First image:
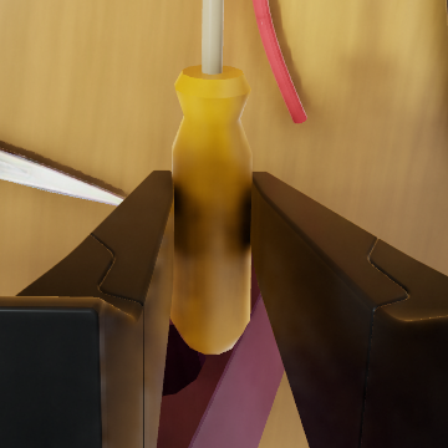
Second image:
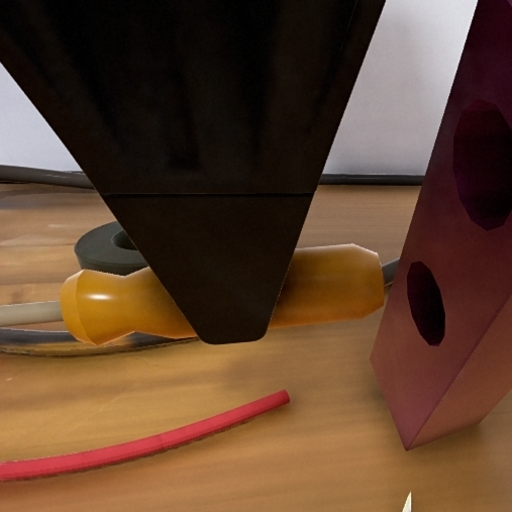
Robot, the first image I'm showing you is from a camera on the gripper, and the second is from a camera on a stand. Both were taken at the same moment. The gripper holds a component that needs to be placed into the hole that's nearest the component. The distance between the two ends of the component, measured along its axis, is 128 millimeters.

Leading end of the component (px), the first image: (208, 336)
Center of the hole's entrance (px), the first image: (163, 358)
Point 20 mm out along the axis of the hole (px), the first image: (141, 278)
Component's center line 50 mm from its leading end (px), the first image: (211, 111)
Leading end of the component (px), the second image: (384, 279)
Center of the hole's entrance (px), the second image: (424, 304)
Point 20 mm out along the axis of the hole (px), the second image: (332, 325)
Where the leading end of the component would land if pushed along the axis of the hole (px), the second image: (403, 275)
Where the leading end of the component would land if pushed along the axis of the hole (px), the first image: (213, 355)

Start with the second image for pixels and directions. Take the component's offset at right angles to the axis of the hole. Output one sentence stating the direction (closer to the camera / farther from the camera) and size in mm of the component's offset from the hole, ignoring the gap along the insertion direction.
The component is 9 mm farther from the camera.

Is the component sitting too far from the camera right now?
Yes

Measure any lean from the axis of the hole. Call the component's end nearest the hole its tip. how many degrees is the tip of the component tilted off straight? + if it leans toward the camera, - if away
+12°

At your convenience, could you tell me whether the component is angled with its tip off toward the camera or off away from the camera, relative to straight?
Toward

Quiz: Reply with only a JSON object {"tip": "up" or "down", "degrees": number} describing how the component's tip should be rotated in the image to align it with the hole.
{"tip": "up", "degrees": 6}

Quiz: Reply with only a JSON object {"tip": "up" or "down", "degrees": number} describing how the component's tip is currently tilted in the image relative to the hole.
{"tip": "down", "degrees": 6}
